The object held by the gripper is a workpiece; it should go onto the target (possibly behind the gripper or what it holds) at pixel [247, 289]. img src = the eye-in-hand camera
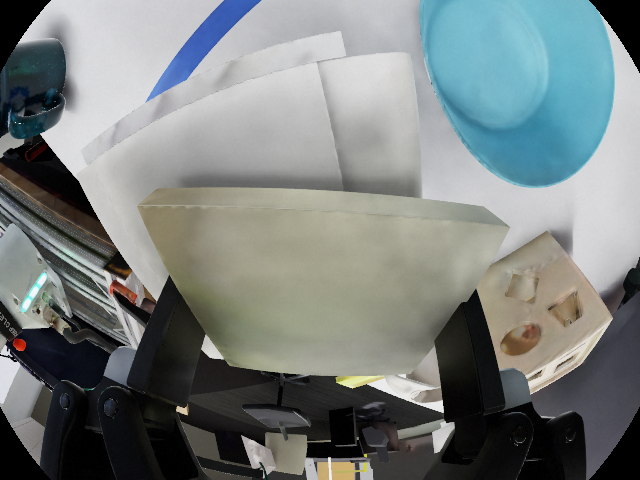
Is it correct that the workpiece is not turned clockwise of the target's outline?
No
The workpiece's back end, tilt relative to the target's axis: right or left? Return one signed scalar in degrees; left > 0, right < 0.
-1.0
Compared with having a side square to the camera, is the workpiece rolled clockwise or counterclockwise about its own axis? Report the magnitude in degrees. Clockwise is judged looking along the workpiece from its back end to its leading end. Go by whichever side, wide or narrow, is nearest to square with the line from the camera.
1.2 degrees counterclockwise
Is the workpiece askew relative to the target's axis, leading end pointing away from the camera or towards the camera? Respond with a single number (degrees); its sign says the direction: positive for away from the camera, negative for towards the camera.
-2.9
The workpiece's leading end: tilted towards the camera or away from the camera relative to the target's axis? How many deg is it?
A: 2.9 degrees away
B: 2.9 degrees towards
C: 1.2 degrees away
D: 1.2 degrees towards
B
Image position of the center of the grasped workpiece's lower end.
(318, 305)
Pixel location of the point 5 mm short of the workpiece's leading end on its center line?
(318, 318)
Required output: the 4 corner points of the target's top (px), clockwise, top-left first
(88, 162), (318, 59), (371, 360), (232, 364)
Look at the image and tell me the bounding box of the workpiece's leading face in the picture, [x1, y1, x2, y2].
[156, 187, 488, 355]
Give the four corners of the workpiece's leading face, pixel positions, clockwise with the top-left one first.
(156, 187), (488, 196), (404, 355), (233, 349)
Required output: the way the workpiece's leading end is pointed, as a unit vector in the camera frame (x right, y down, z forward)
[0.03, -0.64, 0.77]
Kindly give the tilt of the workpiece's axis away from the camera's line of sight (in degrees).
54.9
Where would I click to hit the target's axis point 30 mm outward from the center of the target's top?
(222, 373)
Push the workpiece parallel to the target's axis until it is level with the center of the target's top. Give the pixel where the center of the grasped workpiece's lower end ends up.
(319, 296)
